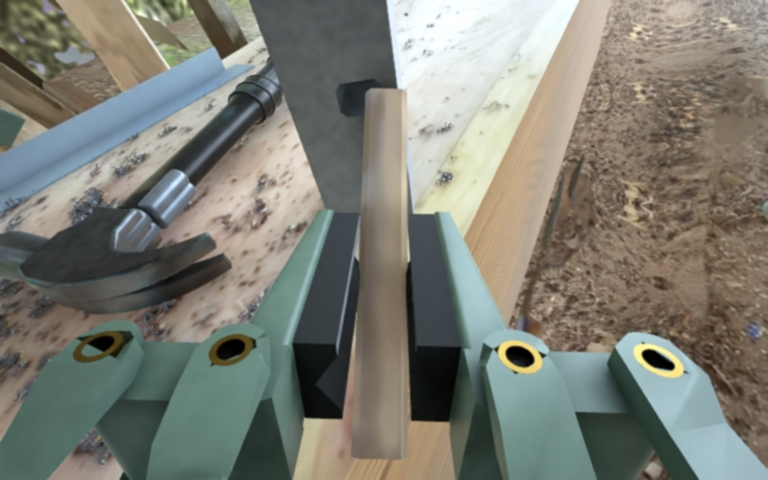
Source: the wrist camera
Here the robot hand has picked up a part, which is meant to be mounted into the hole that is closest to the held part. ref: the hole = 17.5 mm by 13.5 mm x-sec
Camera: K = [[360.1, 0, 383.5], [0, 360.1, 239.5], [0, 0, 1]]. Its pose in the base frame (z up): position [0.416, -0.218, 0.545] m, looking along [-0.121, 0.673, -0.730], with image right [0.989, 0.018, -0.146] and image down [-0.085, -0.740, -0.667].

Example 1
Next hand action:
Swing the part's tail end 2° left and 24° toward the camera, pivoting on its leading end. Turn it 9° counterclockwise, as seen from its tail end. Shift the part 9.7 mm left and 2.7 mm away from the camera. Then push it straight in.

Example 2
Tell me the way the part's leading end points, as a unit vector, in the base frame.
[0.06, 0.91, 0.41]

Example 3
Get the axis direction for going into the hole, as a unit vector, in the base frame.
[0.00, 1.00, 0.00]

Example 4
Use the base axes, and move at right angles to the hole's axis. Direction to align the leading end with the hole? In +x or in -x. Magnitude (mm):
-x, 10.1 mm

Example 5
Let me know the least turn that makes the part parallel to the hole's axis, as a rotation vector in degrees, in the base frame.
[-24, 0, 4]
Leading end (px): [386, 99]
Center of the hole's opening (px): [360, 99]
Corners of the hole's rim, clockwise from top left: [333, 84], [380, 78], [385, 112], [342, 118]
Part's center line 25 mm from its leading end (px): [385, 158]
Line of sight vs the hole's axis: 27°
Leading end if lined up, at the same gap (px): [359, 103]
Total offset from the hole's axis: 10.1 mm
